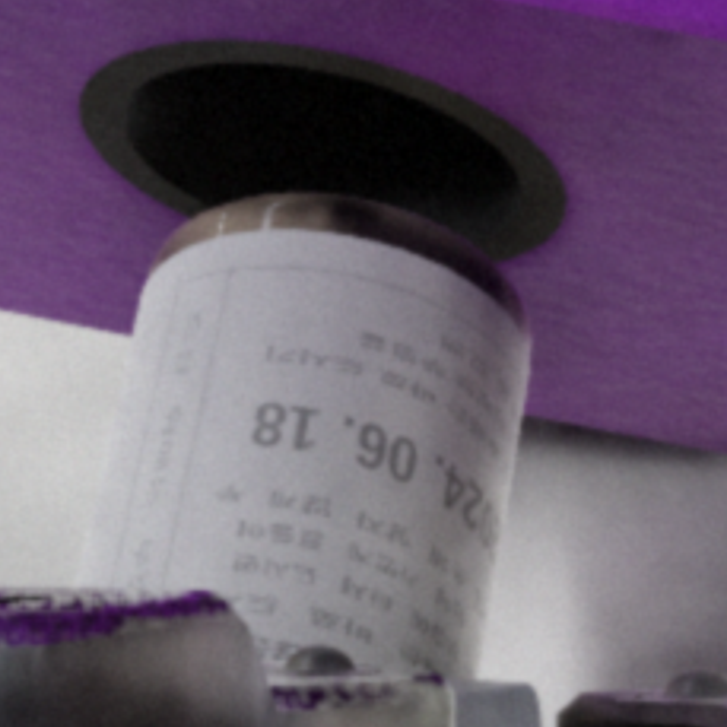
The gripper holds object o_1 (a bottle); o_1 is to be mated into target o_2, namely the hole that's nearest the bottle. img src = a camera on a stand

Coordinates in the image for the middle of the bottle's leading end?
(343,290)
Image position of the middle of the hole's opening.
(320,160)
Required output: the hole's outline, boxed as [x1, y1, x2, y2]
[122, 62, 520, 251]
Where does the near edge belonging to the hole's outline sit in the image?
(339,74)
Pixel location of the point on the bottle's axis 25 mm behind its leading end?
(272,647)
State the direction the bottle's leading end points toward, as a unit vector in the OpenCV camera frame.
[0.19, -0.82, 0.53]
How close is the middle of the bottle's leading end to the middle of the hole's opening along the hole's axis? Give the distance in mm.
8 mm
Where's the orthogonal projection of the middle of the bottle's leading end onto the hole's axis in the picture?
(294,271)
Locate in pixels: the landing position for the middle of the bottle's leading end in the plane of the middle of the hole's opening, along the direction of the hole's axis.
(368,179)
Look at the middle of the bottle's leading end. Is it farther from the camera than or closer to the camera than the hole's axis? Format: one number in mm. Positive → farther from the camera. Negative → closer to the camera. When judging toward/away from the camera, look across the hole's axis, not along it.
1
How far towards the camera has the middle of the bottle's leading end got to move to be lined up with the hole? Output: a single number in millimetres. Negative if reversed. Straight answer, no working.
1
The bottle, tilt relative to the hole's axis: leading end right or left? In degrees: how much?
left, 1°
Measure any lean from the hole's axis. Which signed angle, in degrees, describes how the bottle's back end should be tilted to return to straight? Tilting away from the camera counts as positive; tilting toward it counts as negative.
+10°
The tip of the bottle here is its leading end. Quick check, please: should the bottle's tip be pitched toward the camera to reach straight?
Yes
